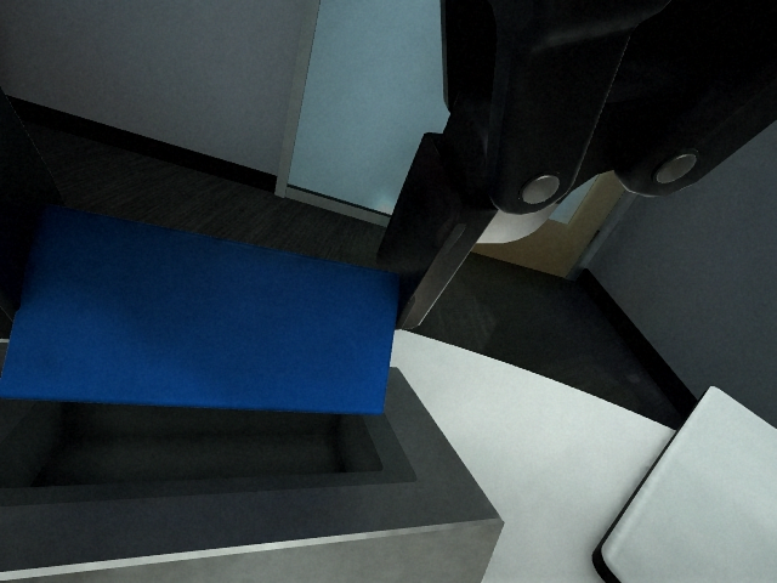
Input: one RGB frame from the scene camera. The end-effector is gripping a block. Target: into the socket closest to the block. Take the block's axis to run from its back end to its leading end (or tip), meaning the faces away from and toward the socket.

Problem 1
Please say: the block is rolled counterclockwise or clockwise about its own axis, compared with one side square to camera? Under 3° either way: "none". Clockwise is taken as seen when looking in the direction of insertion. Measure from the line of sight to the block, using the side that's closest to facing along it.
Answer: none
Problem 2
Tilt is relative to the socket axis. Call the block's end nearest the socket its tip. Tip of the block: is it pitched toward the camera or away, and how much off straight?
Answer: Toward, 20°
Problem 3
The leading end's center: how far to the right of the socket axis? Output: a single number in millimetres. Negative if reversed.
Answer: 0.1
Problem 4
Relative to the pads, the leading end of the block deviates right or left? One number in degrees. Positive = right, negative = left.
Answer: -9
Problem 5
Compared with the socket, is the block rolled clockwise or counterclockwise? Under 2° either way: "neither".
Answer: neither
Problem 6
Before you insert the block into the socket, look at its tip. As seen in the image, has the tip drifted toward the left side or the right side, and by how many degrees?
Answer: The left side, 2 degrees
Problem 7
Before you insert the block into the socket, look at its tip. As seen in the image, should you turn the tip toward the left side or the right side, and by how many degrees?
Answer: The right side, 2 degrees
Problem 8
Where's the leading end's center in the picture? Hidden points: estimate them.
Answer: (223, 391)
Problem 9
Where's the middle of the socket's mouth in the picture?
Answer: (218, 418)
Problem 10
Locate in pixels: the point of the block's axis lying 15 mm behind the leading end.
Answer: (236, 317)
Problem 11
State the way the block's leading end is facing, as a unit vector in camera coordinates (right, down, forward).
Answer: [-0.14, 0.99, -0.09]
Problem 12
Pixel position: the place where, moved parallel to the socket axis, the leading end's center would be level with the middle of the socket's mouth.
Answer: (219, 419)
